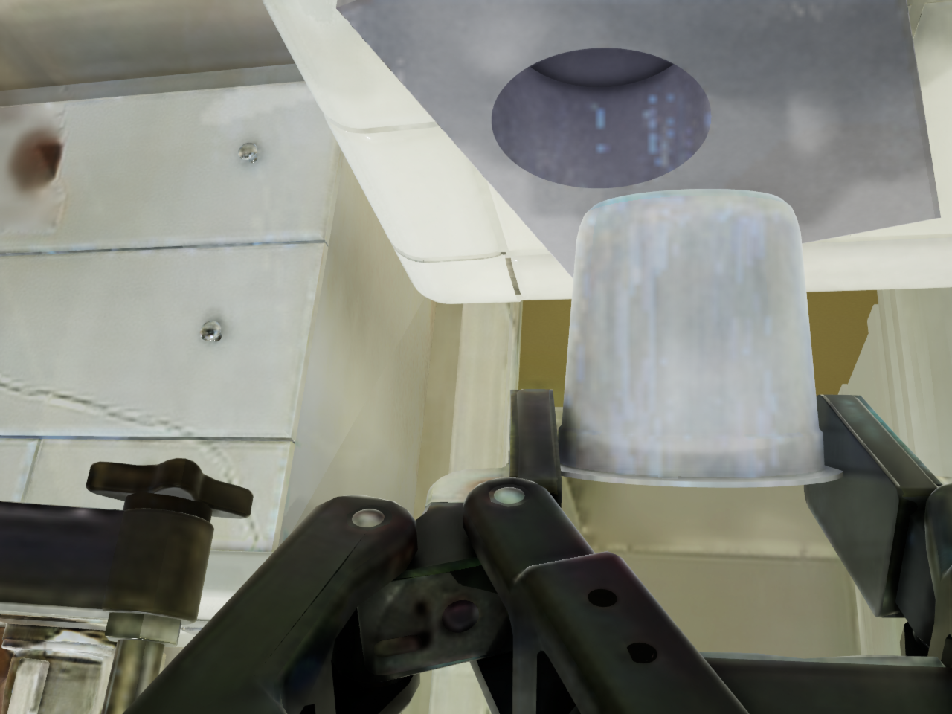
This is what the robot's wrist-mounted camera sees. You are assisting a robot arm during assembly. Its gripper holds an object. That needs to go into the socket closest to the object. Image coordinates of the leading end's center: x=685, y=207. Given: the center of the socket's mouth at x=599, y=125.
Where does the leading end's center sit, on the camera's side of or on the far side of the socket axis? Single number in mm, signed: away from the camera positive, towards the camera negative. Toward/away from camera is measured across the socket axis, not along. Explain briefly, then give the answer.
Leading end at x=685, y=207, socket at x=599, y=125
Gap along the axis ≈ 25.6 mm
Pushed straight in, it lands at x=683, y=91
Its miss has a component of 30.9 px towards the camera
Scale that way ≈ 3.41 px/mm
Offset = 30.9 / 3.41 = 9.1 mm
=> -9.1
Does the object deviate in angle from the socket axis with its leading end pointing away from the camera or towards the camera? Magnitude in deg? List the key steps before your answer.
If it were straight, the object would be seen about 57° from end-on
It's seen about 80° from end-on
Its back end leans 80 - 57 = 23° away from the camera, so its leading end points towards the camera
=> towards, 23 degrees
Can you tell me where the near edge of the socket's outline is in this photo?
x=594, y=48
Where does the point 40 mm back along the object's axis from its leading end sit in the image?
x=686, y=435
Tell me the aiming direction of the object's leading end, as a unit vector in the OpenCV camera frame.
[0.00, -1.00, 0.01]
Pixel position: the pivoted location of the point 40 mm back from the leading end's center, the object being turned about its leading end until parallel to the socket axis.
x=690, y=421
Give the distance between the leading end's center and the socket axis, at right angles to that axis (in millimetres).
18.2 mm
